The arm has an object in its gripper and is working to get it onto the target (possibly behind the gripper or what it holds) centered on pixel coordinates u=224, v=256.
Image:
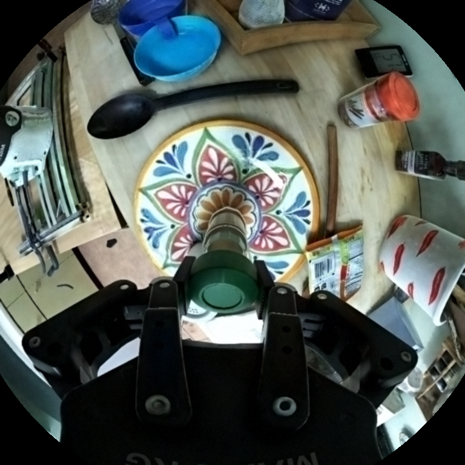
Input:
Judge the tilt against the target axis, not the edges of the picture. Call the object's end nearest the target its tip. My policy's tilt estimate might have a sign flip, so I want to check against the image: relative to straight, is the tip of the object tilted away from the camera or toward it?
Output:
The tip is tilted toward the camera.

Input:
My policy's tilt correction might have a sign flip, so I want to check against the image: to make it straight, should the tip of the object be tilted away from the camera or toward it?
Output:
The tip should be tilted away from the camera.

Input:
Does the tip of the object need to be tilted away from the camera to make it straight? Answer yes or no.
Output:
yes

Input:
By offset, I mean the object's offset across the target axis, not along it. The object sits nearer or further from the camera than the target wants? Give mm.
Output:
Nearer, 5 mm.
